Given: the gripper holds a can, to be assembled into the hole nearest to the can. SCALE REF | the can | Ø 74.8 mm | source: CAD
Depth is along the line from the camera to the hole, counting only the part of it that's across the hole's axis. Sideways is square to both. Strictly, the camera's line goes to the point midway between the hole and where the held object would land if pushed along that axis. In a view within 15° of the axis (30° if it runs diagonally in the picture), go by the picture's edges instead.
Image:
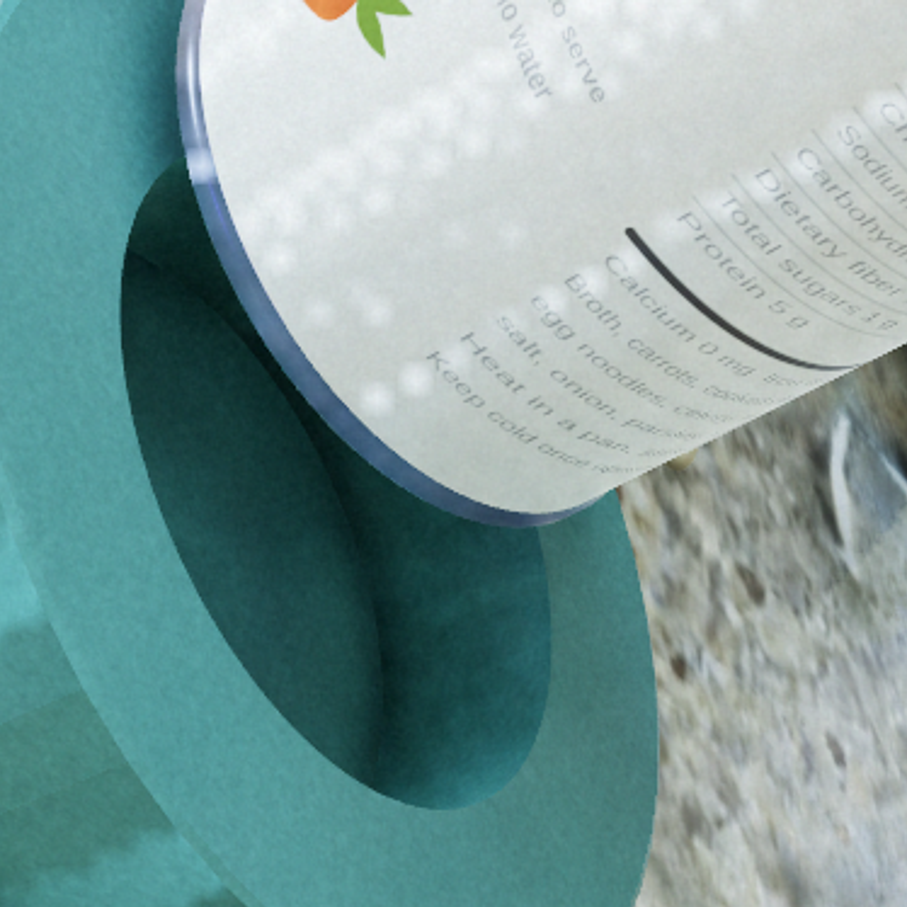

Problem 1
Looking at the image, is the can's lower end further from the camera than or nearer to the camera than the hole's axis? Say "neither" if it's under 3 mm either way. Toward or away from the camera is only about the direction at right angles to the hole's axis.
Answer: Further

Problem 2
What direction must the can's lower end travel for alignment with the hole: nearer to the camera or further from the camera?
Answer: Nearer
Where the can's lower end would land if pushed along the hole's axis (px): (352, 251)

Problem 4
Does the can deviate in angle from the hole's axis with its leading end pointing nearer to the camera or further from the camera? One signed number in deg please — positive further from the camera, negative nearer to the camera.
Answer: +7.1

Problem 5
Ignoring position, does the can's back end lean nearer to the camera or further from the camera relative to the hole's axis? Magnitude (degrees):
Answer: 7.1° nearer
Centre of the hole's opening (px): (352, 475)
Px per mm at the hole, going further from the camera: 4.5
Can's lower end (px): (420, 217)
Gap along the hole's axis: 10 mm

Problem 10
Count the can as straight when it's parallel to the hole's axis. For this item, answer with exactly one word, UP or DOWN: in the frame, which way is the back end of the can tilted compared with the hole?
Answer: UP

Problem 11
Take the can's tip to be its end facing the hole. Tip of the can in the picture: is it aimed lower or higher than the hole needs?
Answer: lower
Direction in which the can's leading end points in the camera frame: [-0.73, 0.29, 0.62]
